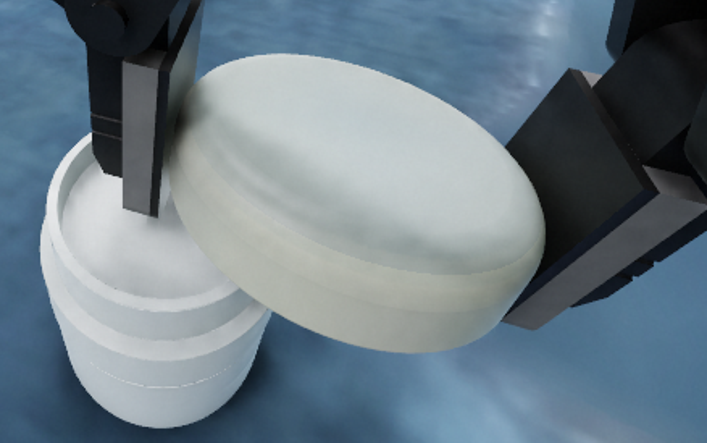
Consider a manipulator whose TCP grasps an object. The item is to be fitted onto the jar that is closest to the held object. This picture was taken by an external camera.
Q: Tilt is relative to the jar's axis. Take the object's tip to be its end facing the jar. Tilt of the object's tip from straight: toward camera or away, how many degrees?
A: Toward, 11°
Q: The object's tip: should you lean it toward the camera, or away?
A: away
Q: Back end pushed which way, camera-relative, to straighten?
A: Toward the camera.
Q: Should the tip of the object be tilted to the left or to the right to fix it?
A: The tip should be tilted to the right.
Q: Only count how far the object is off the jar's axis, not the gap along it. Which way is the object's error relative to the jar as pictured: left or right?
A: Right
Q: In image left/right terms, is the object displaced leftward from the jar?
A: No
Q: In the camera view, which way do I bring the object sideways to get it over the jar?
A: To the left
